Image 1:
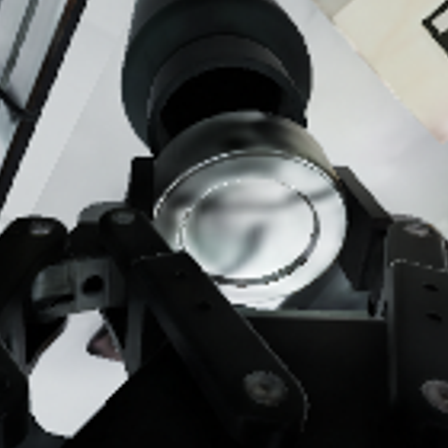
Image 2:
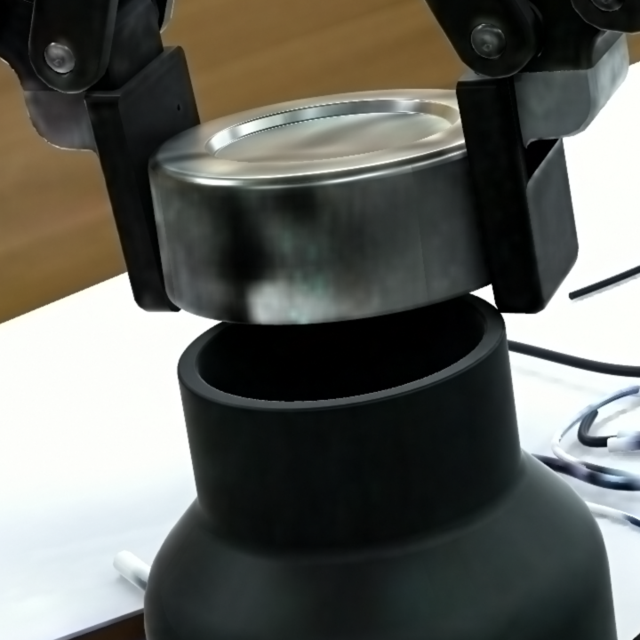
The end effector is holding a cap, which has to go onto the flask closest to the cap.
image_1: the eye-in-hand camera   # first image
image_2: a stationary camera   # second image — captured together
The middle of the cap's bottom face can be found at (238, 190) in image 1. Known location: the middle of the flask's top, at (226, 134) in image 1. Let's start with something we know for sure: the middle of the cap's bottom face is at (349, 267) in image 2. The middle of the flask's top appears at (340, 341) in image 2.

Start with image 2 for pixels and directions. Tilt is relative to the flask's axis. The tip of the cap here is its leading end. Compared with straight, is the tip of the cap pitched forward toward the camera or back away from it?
The tip is pitched forward toward the camera.
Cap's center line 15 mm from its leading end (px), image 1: (245, 221)

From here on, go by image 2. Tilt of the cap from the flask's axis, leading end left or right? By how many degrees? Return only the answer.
0.6 degrees left
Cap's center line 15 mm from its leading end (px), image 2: (337, 173)
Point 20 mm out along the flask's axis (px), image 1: (234, 166)
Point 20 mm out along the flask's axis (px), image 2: (322, 213)

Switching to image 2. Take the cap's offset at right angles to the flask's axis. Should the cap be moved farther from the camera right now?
No
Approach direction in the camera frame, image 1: [0.03, -0.49, 0.87]
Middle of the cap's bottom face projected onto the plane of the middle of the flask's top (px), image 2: (354, 298)
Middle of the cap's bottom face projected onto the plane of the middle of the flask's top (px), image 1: (236, 182)
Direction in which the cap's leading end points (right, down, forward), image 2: [0.12, 0.97, 0.22]
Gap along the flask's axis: 5.0 mm

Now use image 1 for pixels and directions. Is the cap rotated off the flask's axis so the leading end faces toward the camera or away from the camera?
Toward

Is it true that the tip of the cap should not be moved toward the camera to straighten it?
Yes
